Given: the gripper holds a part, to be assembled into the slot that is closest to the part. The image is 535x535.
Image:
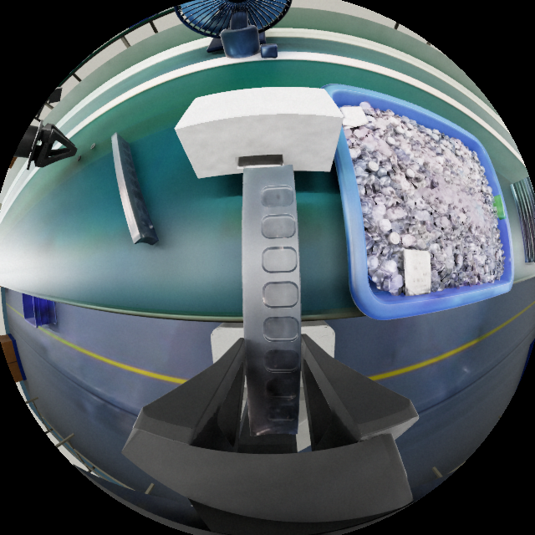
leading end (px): (268, 169)
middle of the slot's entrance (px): (259, 161)
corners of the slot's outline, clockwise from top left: (234, 157), (283, 154), (283, 166), (237, 169)
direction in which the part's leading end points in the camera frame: [-0.02, -0.99, 0.10]
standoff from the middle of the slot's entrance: 12 mm
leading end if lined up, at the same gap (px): (259, 171)
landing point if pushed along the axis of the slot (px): (268, 159)
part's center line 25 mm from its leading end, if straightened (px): (269, 196)

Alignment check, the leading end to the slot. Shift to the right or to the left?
left

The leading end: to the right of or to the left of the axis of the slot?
right

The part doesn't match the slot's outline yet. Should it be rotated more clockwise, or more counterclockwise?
It should be rotated more clockwise.

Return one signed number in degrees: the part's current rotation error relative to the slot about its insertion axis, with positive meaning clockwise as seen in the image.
-4

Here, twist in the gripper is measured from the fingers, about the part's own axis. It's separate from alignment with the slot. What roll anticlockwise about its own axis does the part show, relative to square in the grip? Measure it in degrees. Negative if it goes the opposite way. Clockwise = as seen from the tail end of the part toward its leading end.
5

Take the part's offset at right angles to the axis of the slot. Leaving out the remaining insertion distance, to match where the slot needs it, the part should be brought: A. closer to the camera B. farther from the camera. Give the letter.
B

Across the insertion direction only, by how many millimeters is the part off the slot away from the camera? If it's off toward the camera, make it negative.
-2 mm

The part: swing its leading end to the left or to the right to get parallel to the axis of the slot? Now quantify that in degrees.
right, 1°

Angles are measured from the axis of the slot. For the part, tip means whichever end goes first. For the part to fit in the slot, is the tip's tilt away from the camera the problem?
No

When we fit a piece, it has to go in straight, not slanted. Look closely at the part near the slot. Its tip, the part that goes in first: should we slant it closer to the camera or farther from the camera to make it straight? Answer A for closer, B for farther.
B
